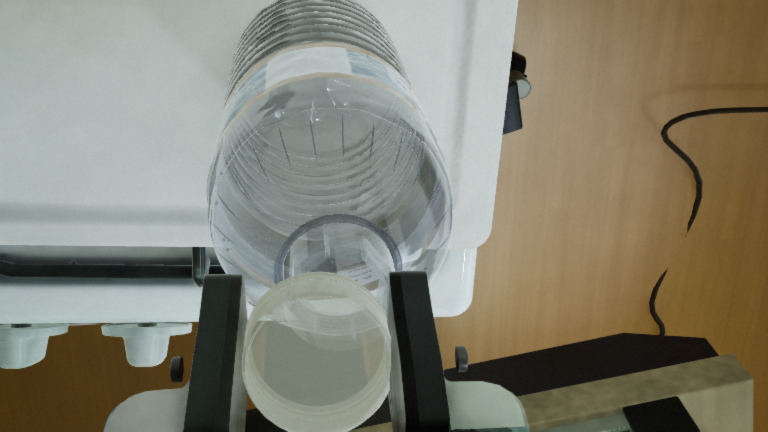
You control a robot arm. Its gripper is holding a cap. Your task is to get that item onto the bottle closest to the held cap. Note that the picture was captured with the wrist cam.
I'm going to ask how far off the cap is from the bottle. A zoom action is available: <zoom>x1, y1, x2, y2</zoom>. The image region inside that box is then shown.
<zoom>90, 112, 410, 432</zoom>
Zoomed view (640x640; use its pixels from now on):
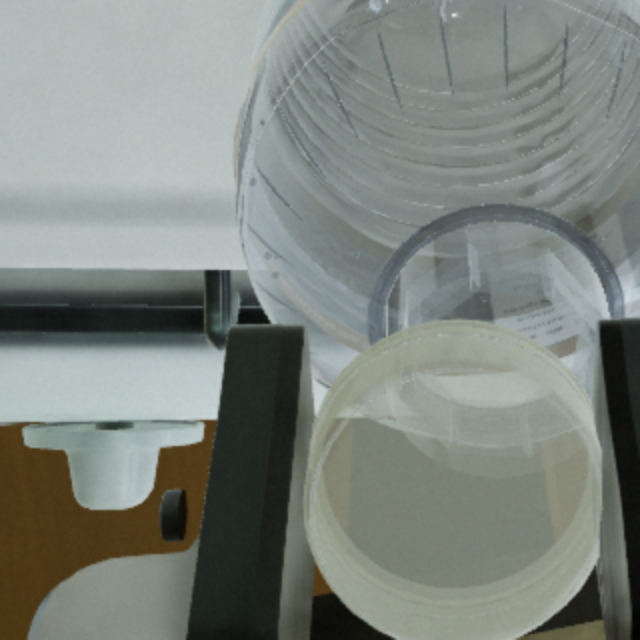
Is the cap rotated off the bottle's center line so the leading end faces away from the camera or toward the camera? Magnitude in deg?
13° away
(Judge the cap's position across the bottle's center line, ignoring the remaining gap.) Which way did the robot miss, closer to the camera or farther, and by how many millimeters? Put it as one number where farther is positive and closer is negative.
-2.5 mm
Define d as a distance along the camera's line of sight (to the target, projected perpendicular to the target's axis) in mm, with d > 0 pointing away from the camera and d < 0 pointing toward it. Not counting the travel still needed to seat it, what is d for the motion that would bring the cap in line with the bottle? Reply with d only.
2.5
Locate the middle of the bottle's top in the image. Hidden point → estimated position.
(502, 371)
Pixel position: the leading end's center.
(456, 462)
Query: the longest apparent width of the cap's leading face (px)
296
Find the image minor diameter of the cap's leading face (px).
281
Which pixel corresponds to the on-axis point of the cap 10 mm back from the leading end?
(457, 498)
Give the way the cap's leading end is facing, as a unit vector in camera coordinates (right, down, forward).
[-0.08, -0.17, 0.98]
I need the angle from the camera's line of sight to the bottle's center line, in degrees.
29
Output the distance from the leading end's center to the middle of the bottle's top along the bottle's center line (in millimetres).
21.3
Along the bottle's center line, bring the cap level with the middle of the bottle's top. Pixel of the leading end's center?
(450, 354)
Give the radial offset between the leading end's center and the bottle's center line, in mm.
5.9
